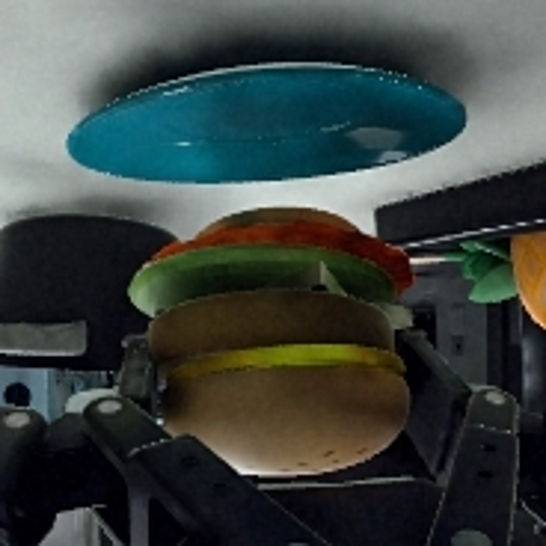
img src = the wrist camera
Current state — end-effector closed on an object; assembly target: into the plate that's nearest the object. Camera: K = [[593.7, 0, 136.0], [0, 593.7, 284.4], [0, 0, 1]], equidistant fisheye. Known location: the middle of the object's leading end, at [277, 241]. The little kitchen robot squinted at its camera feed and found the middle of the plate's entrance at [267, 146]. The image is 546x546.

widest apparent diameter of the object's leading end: 167 px
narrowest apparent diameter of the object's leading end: 69 px
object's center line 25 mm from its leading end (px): [281, 323]
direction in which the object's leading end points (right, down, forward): [0.03, -0.94, 0.34]
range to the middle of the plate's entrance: 15.0 cm
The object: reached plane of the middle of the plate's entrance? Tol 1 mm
no
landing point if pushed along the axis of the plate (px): [271, 169]
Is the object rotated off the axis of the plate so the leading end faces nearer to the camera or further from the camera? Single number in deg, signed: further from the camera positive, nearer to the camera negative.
19
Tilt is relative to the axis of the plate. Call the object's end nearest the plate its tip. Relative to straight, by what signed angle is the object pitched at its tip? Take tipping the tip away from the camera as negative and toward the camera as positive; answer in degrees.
-19°
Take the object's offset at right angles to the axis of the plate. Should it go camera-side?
Yes.
